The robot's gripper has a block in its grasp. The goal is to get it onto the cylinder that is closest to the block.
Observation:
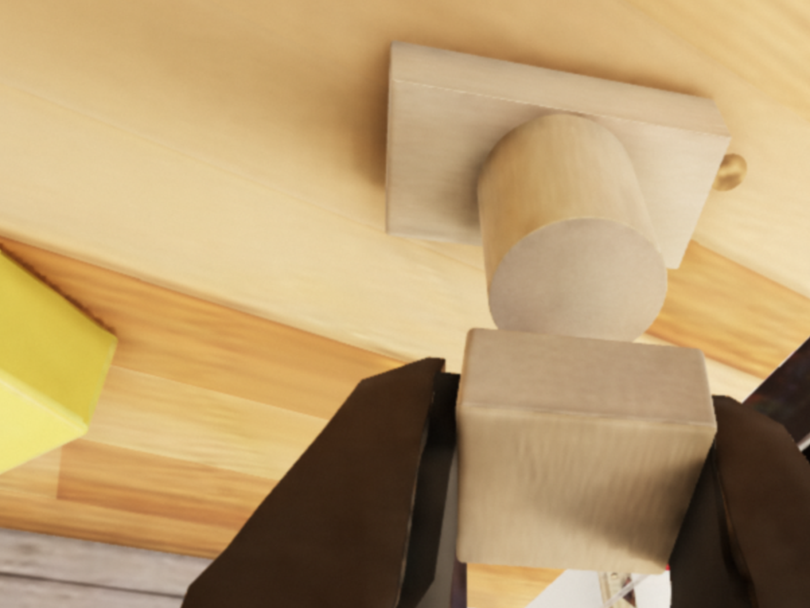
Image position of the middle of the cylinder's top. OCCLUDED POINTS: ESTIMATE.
[578, 297]
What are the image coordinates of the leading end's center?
[573, 423]
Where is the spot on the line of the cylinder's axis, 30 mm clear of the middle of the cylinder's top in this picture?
[609, 438]
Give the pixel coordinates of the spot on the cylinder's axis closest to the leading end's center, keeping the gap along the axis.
[605, 420]
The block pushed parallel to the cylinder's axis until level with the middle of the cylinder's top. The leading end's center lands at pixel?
[551, 299]
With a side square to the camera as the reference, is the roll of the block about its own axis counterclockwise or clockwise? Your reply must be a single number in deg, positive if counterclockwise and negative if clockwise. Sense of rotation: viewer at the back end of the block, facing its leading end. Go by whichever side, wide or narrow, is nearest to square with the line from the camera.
-7
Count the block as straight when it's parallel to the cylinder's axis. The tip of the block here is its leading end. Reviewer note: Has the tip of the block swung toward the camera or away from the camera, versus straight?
The tip has swung 6° away from the camera.
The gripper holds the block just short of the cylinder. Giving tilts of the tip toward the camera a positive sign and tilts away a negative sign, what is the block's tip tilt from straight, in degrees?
-6°
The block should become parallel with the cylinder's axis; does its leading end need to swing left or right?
left
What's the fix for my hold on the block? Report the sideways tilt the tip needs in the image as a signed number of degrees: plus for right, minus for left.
-7°
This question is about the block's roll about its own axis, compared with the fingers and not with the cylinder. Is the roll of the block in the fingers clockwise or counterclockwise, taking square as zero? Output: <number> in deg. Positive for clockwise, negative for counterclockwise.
0
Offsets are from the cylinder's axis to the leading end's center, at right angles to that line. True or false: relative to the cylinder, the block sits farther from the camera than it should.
False
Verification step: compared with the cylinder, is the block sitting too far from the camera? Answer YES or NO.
NO
